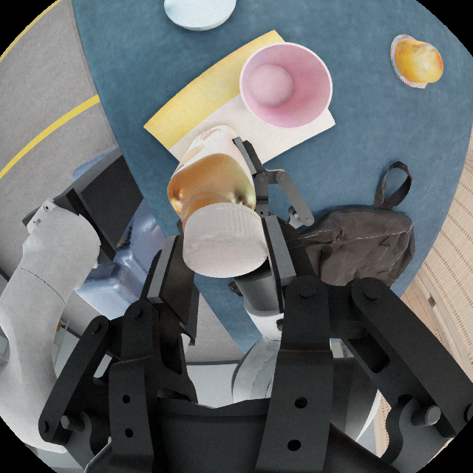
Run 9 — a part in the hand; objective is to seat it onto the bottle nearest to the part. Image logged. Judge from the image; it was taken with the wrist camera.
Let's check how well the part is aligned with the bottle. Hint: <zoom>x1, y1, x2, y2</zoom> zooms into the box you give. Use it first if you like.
<zoom>170, 160, 330, 320</zoom>
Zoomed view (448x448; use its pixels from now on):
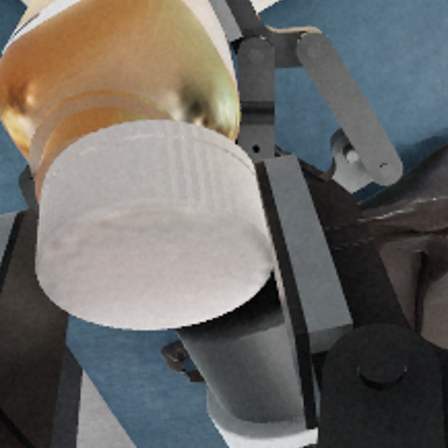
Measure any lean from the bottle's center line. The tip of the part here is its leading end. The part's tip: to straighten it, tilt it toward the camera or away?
Away, by 11°.
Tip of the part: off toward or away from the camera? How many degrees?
Toward, 11°
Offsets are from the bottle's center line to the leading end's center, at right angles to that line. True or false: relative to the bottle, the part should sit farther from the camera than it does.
True
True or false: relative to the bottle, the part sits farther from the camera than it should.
False
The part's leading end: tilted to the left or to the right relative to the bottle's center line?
Left
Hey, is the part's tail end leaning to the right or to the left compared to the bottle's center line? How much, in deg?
Right, 4 degrees
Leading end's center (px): (150, 198)
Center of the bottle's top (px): (105, 194)
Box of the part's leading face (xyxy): [41, 118, 258, 257]
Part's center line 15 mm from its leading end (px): (155, 270)
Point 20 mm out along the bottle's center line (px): (98, 260)
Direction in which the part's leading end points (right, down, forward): [-0.09, -0.80, 0.60]
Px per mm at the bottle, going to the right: 4.5
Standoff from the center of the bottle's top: 18.6 mm
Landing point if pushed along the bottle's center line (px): (151, 139)
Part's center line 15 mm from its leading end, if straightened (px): (149, 258)
